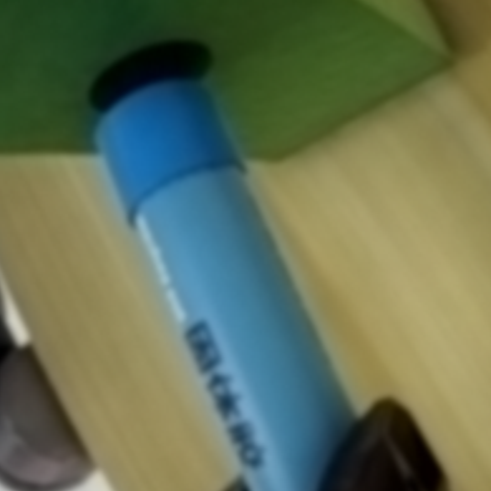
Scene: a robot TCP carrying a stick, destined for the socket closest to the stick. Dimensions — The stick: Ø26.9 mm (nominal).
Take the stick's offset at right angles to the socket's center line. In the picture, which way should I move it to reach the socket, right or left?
right
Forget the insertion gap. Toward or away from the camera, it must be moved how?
Toward the camera
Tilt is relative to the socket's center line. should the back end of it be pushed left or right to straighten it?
left
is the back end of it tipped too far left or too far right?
right
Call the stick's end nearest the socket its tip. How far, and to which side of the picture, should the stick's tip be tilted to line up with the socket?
2° to the right
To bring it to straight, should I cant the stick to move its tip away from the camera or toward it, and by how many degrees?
Tip toward the camera, 6°
